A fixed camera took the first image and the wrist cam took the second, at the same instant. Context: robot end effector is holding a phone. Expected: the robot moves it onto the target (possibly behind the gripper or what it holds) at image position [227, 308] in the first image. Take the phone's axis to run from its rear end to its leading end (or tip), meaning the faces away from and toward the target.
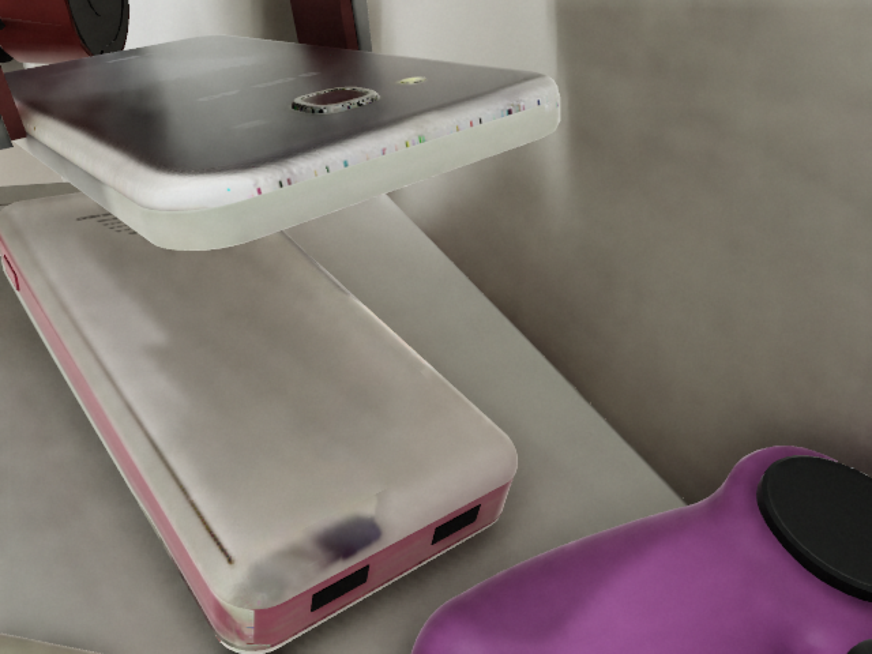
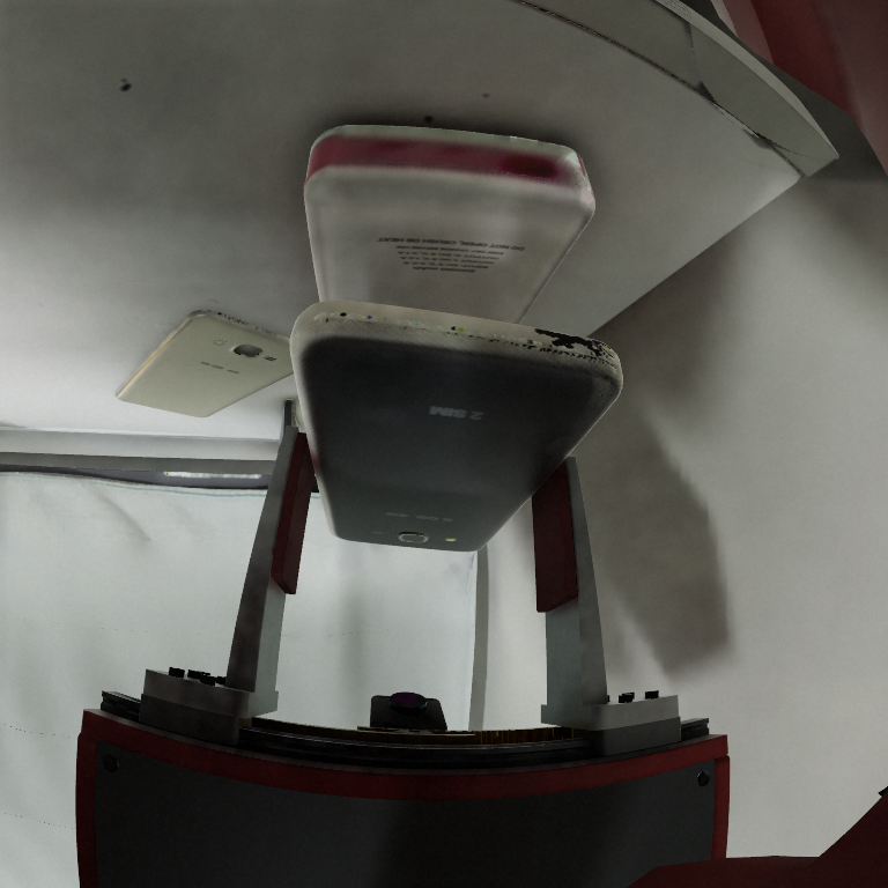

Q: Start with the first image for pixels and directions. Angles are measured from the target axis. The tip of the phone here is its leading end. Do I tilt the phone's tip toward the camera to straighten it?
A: No.
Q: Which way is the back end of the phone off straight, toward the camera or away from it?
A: Away from the camera, by 10°.
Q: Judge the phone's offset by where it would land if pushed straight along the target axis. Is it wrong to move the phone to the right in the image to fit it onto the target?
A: No
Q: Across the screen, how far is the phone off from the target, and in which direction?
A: 3 mm to the left
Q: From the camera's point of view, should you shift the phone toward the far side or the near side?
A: The near side
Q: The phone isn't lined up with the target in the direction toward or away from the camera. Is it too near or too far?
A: Too far
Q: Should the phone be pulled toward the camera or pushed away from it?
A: pulled
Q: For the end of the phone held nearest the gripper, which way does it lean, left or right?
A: left
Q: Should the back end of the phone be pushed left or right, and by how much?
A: Right, 13°
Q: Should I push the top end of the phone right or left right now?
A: Right
